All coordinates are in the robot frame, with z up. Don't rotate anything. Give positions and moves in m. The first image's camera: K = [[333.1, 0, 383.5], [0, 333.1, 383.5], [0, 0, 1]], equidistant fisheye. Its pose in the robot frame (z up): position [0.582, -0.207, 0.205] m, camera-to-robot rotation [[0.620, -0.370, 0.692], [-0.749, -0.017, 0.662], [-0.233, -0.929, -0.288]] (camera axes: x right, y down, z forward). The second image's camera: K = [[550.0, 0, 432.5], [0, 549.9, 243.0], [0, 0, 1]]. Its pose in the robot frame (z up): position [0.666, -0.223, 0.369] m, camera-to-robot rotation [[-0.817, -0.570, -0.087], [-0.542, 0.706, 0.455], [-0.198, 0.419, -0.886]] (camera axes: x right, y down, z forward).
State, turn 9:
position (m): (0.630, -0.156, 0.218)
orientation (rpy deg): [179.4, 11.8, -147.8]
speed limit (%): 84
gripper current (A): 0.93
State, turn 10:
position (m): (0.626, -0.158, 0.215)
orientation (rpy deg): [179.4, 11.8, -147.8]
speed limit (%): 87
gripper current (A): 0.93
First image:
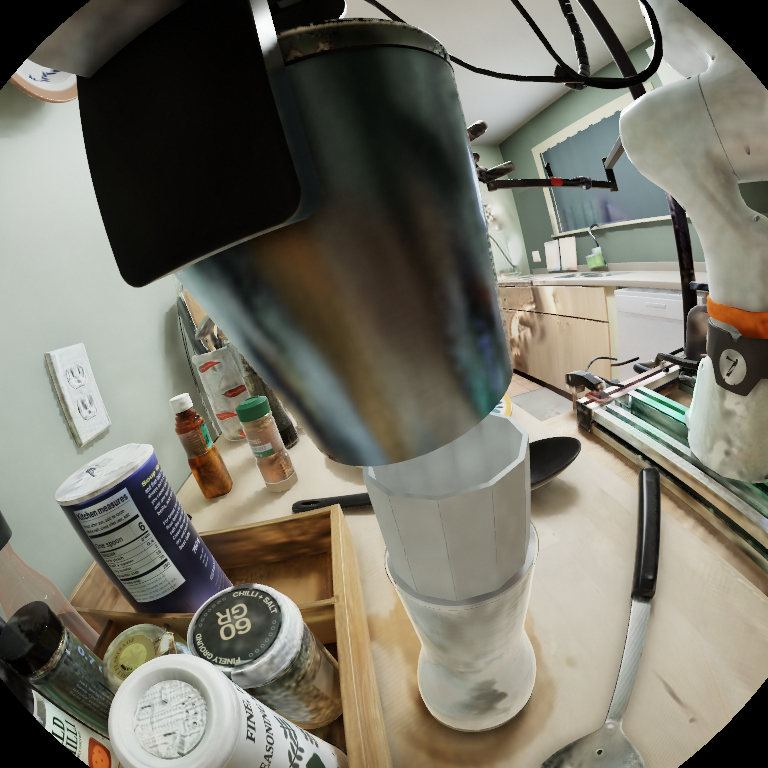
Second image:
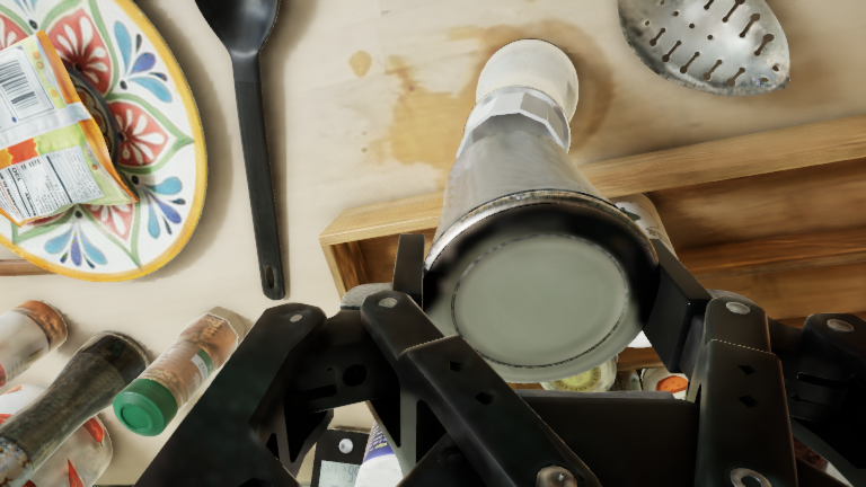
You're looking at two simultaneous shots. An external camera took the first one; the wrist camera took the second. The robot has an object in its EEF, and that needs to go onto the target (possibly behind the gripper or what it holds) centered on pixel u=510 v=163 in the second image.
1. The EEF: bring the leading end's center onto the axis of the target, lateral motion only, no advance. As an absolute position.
(0.631, -0.161, 0.215)
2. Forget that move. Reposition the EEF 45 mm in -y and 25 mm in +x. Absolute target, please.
(0.651, -0.203, 0.215)
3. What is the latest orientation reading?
[179.4, 11.8, -147.8]
